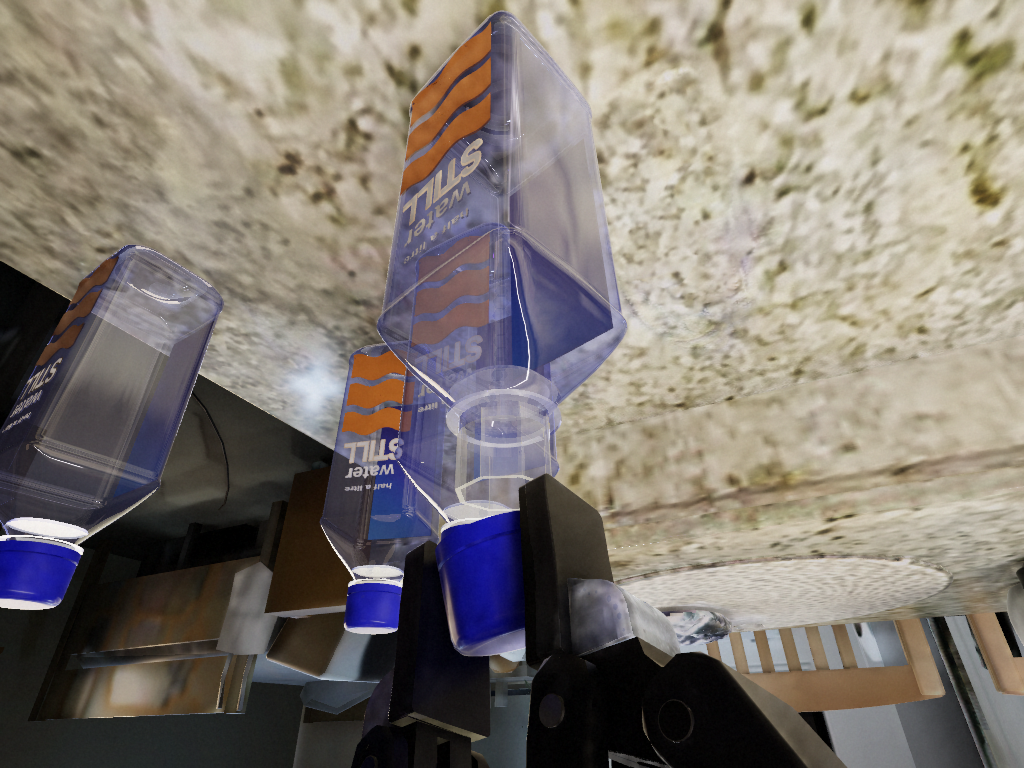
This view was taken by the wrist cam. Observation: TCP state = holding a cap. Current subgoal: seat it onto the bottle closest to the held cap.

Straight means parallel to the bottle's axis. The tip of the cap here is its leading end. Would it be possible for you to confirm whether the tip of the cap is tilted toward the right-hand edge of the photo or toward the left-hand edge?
It is tilted toward the left-hand edge.
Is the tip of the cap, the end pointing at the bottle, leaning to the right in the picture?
No
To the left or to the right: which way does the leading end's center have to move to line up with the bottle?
right
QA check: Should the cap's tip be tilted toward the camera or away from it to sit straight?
The tip should be tilted 2° toward the camera.
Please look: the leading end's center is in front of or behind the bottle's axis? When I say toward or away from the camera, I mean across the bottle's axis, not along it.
in front
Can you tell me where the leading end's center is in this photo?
(501, 538)
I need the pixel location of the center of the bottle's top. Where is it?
(504, 494)
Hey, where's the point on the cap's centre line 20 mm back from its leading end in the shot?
(522, 626)
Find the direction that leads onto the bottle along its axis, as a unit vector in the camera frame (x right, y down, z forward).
[-0.02, -0.84, 0.54]
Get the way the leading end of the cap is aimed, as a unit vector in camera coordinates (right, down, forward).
[-0.24, -0.80, 0.55]
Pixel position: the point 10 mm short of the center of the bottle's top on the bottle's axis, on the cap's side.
(504, 532)
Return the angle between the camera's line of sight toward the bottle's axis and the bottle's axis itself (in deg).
69°
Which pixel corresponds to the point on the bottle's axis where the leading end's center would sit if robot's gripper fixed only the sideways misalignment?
(505, 544)
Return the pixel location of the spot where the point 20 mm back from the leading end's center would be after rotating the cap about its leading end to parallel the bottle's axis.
(502, 630)
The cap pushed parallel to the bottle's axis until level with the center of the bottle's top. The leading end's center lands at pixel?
(501, 486)
